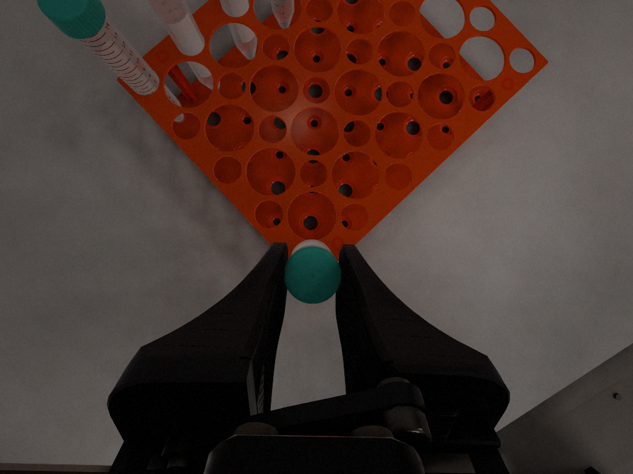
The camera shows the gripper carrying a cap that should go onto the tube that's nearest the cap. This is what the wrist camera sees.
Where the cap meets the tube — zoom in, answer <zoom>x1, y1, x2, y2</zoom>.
<zoom>260, 230, 370, 340</zoom>
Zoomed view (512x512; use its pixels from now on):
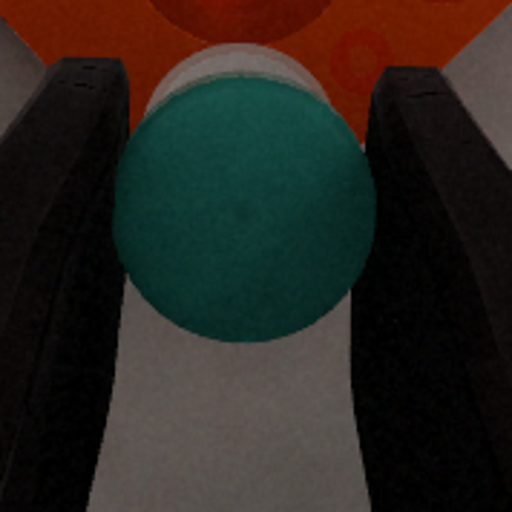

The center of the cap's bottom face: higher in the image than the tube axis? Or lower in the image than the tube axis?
lower

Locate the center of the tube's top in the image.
[239, 142]

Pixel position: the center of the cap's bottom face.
[242, 198]

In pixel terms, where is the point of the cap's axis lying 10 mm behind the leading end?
[244, 210]

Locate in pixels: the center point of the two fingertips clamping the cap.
[244, 144]

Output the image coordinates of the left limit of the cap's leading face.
[113, 199]

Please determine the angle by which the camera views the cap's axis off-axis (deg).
5°

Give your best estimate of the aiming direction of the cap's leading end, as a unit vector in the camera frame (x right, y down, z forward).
[-0.02, 0.03, 1.00]

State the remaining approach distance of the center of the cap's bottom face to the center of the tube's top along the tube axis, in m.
Unclear from nearly end-on: about 0.0000 to 0.0090 m. A side view would settle it.

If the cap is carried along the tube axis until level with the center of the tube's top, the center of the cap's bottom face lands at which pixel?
[242, 196]
